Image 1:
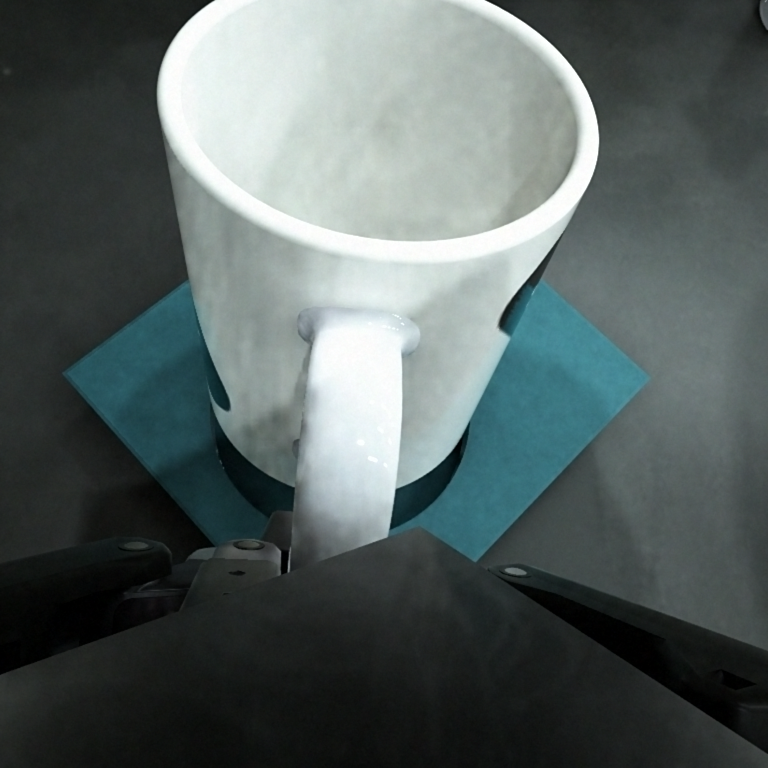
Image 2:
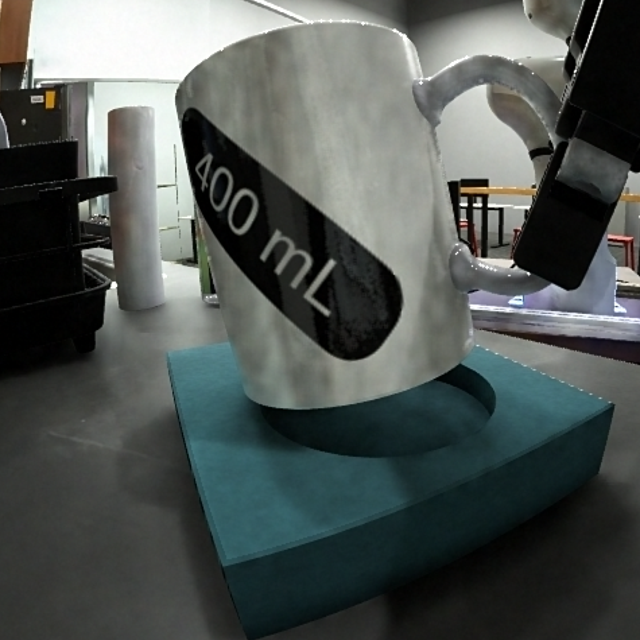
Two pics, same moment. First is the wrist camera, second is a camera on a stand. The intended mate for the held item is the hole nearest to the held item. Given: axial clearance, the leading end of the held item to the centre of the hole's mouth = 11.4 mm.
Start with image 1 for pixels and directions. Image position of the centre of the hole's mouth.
(342, 407)
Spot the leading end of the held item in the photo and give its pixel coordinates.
(343, 375)
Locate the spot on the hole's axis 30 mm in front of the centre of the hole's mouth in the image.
(345, 375)
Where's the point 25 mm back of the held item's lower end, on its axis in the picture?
(350, 329)
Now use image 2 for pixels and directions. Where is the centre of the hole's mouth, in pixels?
(377, 391)
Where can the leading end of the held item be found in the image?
(358, 361)
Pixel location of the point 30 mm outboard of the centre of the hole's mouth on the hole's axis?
(376, 312)
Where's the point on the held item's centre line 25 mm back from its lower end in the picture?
(343, 294)
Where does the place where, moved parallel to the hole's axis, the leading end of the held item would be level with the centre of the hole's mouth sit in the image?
(359, 389)
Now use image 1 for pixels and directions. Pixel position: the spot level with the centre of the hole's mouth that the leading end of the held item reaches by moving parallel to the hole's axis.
(342, 387)
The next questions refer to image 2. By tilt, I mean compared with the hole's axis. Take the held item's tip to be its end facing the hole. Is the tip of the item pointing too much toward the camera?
Yes
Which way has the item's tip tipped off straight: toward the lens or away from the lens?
Toward the lens, by 5°.
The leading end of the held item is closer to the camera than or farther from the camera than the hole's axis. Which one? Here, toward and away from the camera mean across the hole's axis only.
farther
